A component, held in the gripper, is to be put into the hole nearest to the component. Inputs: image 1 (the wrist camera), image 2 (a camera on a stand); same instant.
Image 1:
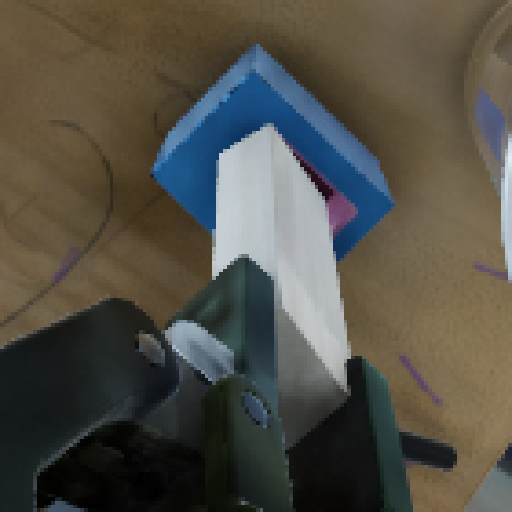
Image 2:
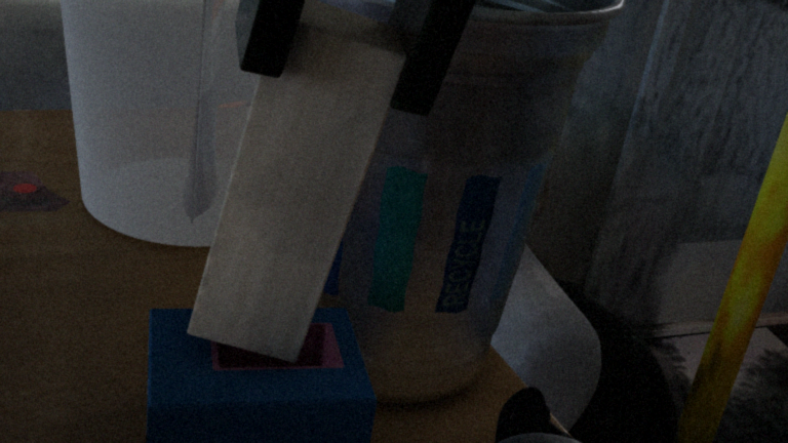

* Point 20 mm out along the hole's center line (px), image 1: [291, 220]
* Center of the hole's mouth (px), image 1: [290, 195]
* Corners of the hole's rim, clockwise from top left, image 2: [215, 325], [326, 324], [337, 365], [219, 368]
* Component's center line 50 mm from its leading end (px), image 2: [308, 138]
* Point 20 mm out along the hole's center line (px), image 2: [283, 269]
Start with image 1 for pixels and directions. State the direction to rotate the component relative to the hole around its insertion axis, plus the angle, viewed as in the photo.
counterclockwise, 13°
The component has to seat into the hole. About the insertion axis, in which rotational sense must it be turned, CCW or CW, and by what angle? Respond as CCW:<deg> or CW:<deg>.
CCW:13
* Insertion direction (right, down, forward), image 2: [-0.14, 0.89, 0.44]
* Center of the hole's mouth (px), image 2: [275, 345]
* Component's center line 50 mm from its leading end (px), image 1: [279, 296]
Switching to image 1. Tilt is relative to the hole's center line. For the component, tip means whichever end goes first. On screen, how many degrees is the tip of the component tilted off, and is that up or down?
12°, up
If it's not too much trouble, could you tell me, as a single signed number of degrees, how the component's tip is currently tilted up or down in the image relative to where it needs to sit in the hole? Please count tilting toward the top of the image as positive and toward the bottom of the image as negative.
+12°
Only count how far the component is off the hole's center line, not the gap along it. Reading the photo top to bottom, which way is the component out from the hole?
Toward the top
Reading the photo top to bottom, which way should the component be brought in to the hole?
Toward the bottom
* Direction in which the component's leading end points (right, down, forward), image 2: [-0.32, 0.81, 0.50]
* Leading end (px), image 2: [246, 328]
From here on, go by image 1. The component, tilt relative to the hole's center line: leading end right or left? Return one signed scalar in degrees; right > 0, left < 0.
-2
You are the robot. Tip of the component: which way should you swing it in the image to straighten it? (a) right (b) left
a
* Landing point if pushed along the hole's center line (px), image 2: [245, 343]
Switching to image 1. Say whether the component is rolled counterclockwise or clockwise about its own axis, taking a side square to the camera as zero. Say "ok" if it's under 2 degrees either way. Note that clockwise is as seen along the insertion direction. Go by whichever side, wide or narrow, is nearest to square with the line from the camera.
Counterclockwise
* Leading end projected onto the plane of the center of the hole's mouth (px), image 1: [272, 173]
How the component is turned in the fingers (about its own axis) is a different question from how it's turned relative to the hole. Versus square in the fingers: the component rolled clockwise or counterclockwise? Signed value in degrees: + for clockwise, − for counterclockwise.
12
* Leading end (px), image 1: [272, 178]
